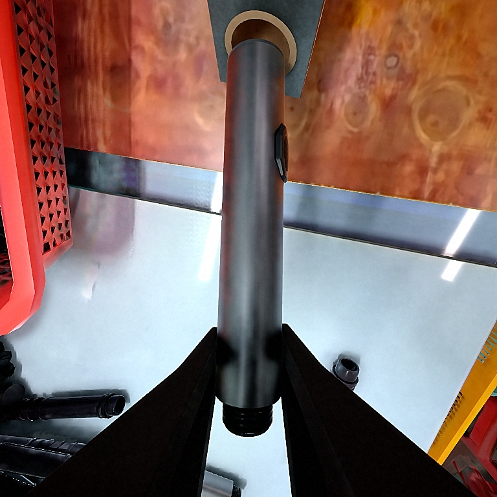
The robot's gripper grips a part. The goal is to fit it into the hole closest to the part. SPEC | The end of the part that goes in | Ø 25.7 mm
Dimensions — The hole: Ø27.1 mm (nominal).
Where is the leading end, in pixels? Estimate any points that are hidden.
[256, 64]
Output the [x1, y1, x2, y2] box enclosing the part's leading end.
[227, 37, 284, 85]
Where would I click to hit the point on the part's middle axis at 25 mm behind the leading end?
[254, 116]
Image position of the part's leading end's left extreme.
[227, 58]
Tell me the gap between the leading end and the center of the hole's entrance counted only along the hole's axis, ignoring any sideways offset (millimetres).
7.1
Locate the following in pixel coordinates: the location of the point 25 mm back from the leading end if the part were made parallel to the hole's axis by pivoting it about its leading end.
[241, 113]
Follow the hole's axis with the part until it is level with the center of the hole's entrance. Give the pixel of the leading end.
[259, 51]
